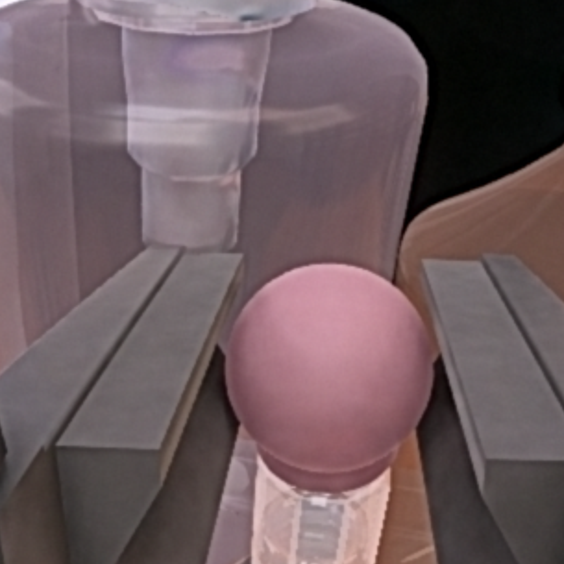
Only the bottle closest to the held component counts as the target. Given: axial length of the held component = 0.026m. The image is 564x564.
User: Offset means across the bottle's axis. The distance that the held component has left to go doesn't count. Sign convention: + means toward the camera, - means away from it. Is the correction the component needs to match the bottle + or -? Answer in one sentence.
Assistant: The correction is +.

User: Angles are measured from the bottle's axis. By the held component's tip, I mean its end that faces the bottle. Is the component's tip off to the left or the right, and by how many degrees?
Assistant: The right, 4°

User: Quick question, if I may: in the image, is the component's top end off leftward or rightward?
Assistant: It is off 4° leftward.

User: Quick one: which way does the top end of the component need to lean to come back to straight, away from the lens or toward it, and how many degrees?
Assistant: Away from the lens, 10°
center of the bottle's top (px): [325, 458]
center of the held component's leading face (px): [327, 435]
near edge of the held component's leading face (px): [320, 494]
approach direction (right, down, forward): [-0.11, 0.77, 0.63]
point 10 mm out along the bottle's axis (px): [332, 399]
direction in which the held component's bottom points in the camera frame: [-0.03, 0.66, 0.75]
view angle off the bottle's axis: 47°
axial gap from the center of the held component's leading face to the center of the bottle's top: 2 mm
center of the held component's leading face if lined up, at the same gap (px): [326, 446]
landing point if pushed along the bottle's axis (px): [325, 446]
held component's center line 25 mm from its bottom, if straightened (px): [348, 274]
